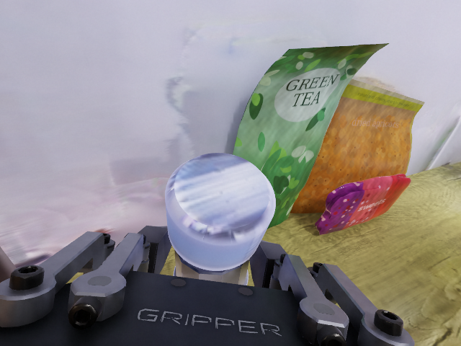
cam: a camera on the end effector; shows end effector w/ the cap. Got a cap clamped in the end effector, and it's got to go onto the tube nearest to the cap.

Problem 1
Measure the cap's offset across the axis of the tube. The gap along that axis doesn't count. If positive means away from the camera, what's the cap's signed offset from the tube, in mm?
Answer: -2 mm

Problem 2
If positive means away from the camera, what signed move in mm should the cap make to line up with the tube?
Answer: +2 mm

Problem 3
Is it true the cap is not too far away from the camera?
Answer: Yes

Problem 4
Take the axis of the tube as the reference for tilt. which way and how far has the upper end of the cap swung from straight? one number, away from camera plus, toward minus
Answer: -13.1°

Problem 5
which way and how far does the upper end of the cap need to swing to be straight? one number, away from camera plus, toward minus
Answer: +13.1°

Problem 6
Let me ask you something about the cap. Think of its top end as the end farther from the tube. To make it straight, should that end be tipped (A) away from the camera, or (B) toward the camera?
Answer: A

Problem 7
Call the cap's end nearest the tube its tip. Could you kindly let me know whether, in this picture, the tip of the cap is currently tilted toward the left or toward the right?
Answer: The tip is tilted toward the left.

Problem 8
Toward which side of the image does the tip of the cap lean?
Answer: Left
